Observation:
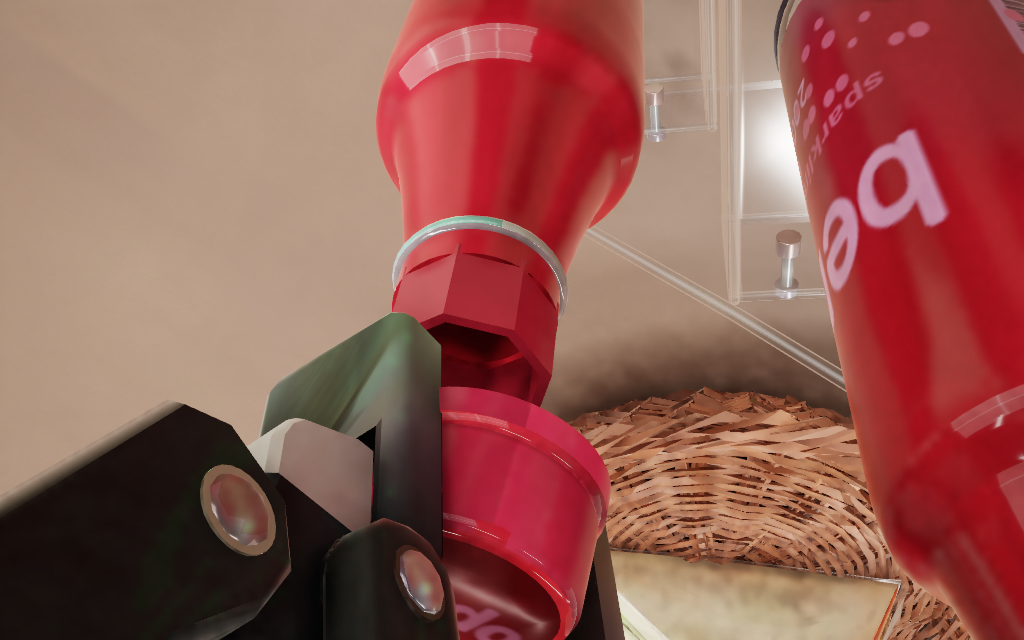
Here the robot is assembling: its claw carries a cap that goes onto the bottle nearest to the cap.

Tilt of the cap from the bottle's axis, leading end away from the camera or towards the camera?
towards
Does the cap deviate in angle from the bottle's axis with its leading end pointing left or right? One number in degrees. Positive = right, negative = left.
8
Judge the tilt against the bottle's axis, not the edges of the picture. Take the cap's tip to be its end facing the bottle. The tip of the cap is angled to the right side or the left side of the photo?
It is angled to the right side.
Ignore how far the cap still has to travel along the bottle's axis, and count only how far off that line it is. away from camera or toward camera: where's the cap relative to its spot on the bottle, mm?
toward camera, 3.3 mm
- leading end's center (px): (490,468)
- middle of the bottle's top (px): (462,380)
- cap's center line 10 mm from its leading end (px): (467,539)
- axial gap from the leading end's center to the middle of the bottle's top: 1.64 cm
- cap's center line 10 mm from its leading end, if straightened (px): (479,539)
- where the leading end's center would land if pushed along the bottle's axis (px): (505,370)
